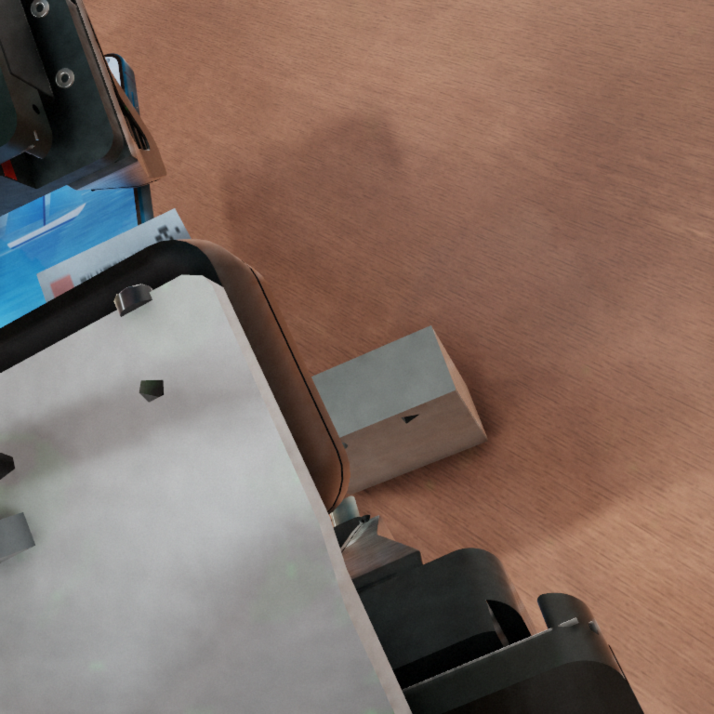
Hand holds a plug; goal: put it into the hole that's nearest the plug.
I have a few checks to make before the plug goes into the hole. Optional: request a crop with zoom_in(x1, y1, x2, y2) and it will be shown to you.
zoom_in(230, 410, 400, 580)
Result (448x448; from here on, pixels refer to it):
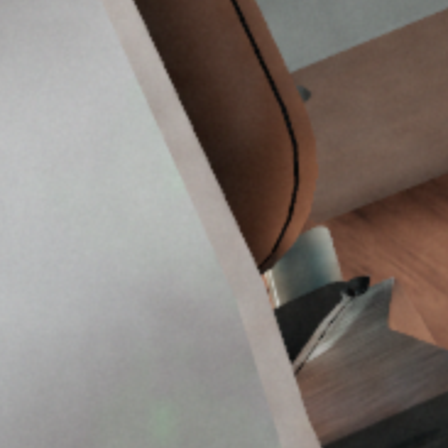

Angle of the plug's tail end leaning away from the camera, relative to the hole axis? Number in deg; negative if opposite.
-13

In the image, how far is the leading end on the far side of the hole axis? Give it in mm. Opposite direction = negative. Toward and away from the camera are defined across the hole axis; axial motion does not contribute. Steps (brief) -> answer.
Leading end at [294, 242], hole at [260, 108]
Gap along the axis ≈ 15.4 mm
Pushed straight in, it lands at [259, 116]
Its miss has a component of 7.2 px farther from the camera
Scale that way ≈ 3.18 px/mm
Offset = 7.2 / 3.18 = 2.3 mm
Answer: 2.3

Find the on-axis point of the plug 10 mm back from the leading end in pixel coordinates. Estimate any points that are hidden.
[315, 321]

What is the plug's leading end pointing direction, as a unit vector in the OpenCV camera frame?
[-0.25, -0.72, 0.65]

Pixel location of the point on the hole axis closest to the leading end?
[295, 235]

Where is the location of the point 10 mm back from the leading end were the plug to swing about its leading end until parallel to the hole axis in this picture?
[318, 328]

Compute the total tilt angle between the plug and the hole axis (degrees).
13
